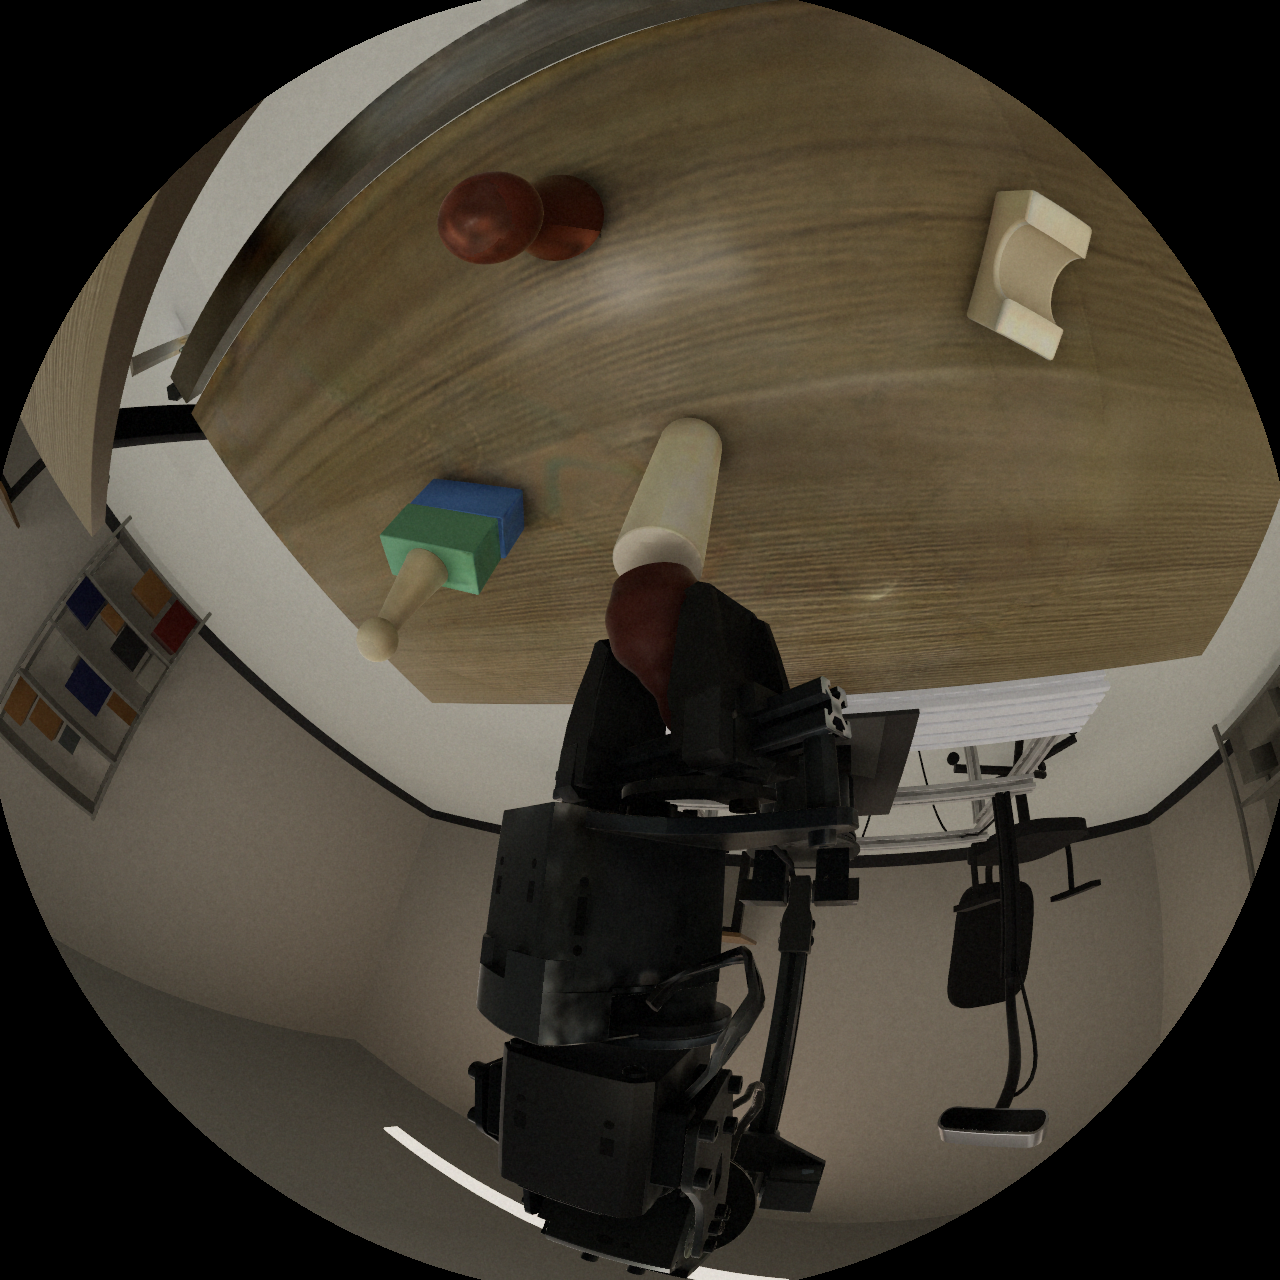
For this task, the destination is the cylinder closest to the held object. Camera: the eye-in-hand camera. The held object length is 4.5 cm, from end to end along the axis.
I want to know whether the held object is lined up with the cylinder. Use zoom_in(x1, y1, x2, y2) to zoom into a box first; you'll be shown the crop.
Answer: zoom_in(550, 510, 760, 720)
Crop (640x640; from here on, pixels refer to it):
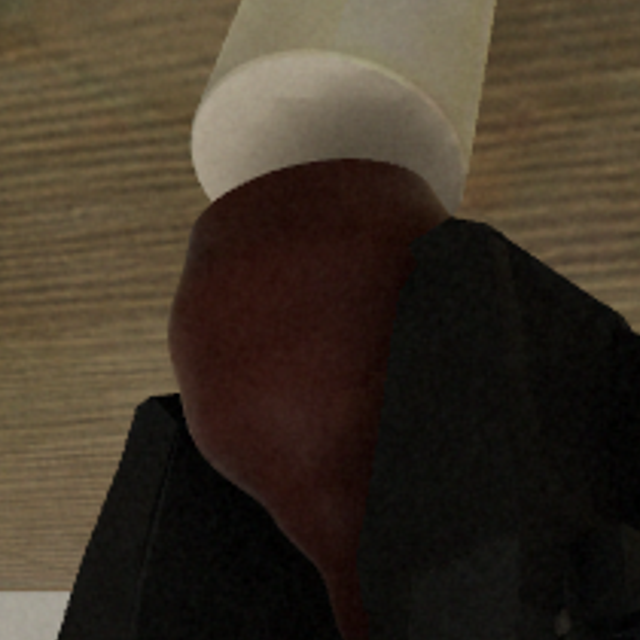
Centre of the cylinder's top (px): (325, 170)
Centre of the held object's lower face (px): (313, 227)
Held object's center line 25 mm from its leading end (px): (360, 459)
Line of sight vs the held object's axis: 62°
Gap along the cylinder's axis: 8 mm
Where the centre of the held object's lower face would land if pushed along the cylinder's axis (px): (328, 173)
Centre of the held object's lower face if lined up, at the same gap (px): (310, 224)
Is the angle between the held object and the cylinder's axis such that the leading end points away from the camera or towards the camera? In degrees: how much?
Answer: Towards, 14°
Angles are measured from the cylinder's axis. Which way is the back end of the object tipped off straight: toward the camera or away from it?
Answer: The back end is tipped away from the camera.
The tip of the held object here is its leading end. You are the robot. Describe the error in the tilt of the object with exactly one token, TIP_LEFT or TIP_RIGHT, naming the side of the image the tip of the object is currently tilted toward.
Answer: TIP_LEFT
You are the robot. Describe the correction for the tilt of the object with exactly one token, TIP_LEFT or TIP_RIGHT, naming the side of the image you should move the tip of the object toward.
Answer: TIP_RIGHT
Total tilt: 27°
